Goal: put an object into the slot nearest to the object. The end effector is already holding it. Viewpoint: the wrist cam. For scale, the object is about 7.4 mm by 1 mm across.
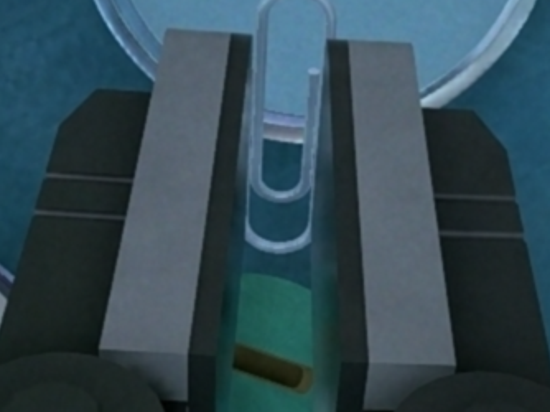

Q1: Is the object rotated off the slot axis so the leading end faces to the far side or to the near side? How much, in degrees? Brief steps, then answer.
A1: If it were straight, the object would be seen about 42° from end-on
It's seen about 48° from end-on
Its rear end leans 48 - 42 = 6° to the far side, so its leading end points to the near side
So: 6 deg to the near side
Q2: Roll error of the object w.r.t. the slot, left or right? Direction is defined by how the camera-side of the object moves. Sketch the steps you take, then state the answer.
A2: Across its leading end, its midline runs from (244, 249) to (308, 253)
Matched to the slot, that would run from (245, 244) to (307, 258)
So it's rolled about 13° right
So: right
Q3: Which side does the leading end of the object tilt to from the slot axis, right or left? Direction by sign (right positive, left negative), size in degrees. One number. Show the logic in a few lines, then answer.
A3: Leading end at (276, 251)
20 mm back along its center line: (287, 69)
If it were straight, that would be at (321, 90)
The difference has a component of 38.6 px left
At about 12.42 px/mm, that's 38.6 / 12.42 = 3.1 mm
Its rear end leans asin(3.1 / 20) = 9° that way, so its leading end points right
So: 9
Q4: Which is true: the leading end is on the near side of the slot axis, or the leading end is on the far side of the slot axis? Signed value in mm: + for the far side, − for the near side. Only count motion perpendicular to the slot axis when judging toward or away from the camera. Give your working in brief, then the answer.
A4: Leading end at (276, 251), slot at (257, 363)
Gap along the axis ≈ 11.8 mm
Pushed straight in, it lands at (255, 329)
Its miss has a component of 33.0 px to the far side
Scale that way ≈ 8.21 px/mm
Offset = 33.0 / 8.21 = 4.0 mm
So: 4.0
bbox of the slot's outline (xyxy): [207, 337, 305, 390]
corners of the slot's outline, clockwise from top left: (216, 337), (305, 368), (298, 390), (207, 359)
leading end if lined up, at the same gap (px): (279, 287)
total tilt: 10 deg
